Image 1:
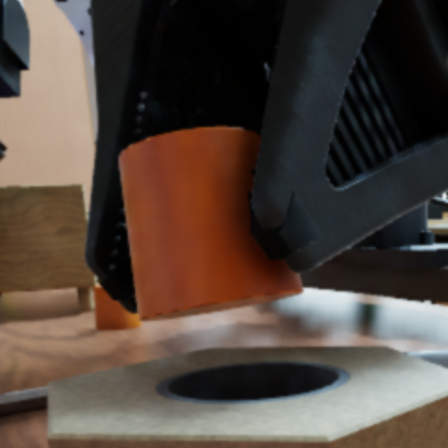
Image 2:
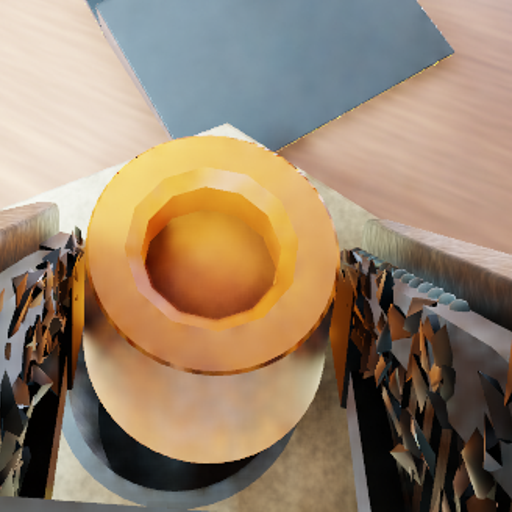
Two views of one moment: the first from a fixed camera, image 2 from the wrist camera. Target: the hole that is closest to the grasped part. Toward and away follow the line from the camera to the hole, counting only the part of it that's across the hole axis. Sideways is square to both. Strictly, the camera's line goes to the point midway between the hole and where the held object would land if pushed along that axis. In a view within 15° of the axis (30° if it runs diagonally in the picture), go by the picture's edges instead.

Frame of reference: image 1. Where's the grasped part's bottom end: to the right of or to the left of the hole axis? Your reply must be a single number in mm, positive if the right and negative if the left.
-4.5

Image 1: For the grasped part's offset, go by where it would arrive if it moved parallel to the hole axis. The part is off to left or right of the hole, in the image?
Left

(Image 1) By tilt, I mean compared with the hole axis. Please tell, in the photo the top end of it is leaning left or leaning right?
left

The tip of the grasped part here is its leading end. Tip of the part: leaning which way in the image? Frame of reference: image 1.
Right

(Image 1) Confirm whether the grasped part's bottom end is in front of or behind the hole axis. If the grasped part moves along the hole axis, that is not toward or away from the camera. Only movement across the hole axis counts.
Behind

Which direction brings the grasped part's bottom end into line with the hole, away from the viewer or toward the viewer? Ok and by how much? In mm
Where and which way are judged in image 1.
3.7 mm toward

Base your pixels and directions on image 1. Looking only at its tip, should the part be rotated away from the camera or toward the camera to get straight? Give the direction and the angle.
Away from the camera, 9°

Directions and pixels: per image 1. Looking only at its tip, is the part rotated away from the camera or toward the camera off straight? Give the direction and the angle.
Toward the camera, 9°
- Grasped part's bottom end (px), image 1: [222, 307]
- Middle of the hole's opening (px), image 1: [254, 380]
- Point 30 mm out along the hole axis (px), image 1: [240, 209]
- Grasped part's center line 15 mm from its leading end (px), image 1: [205, 223]
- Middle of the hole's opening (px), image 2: [176, 368]
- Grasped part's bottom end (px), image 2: [203, 333]
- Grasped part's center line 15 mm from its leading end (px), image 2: [207, 291]
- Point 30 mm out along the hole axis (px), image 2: [127, 277]
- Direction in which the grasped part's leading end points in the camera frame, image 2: [0.04, 0.57, 0.82]
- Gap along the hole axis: 13.2 mm
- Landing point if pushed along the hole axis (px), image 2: [218, 369]
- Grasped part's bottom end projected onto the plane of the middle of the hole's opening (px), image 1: [229, 377]

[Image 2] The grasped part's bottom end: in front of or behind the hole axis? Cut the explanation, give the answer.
In front

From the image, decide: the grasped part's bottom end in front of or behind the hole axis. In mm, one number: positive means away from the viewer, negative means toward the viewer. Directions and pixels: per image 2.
-2.8
